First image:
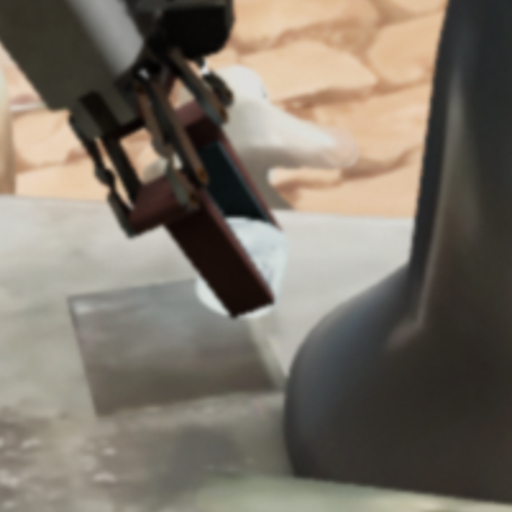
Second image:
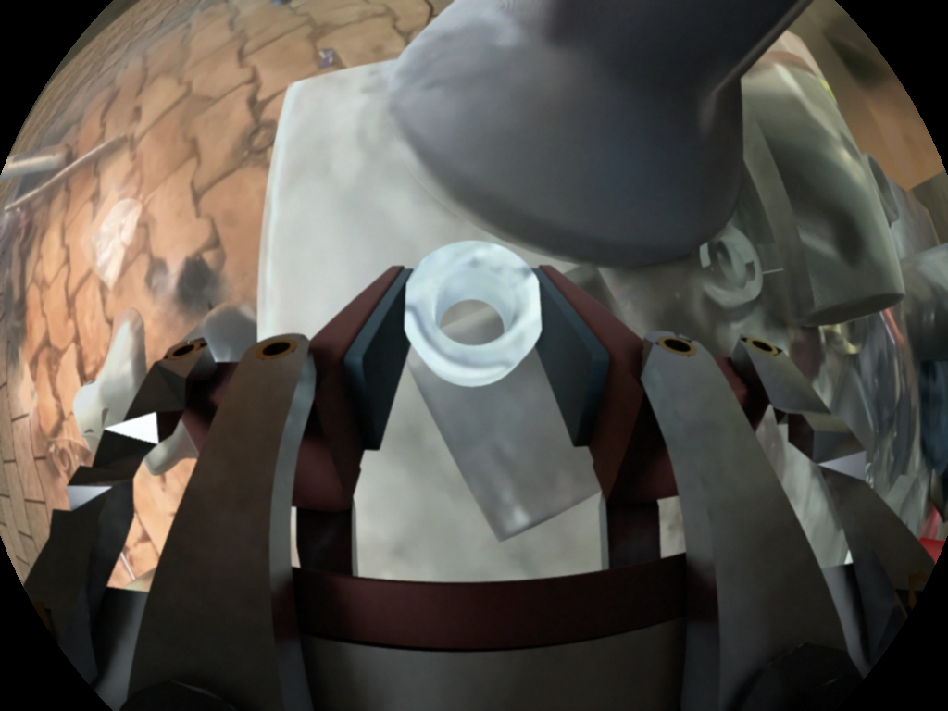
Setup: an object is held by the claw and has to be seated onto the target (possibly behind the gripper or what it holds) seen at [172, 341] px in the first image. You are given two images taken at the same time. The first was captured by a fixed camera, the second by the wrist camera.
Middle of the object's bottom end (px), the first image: (238, 291)
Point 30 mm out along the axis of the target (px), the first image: (174, 287)
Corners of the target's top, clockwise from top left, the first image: (64, 294), (235, 273), (295, 394), (97, 421)
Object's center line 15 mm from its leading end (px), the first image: (242, 264)
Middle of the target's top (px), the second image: (553, 399)
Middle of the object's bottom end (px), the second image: (471, 330)
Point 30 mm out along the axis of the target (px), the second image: (580, 400)
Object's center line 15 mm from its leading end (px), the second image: (472, 317)
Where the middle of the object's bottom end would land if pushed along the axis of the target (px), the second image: (470, 335)
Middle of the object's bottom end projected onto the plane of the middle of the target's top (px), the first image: (236, 307)

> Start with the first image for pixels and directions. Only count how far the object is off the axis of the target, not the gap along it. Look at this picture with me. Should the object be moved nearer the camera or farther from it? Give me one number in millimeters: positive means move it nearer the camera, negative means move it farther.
+26.8 mm

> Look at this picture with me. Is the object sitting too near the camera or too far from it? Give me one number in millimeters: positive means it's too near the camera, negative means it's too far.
-26.8 mm

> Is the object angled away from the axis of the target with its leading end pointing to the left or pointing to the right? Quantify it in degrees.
Left, 4°

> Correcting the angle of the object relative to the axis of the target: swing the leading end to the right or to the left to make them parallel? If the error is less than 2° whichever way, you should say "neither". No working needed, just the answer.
Right

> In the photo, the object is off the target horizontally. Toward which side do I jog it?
The left side
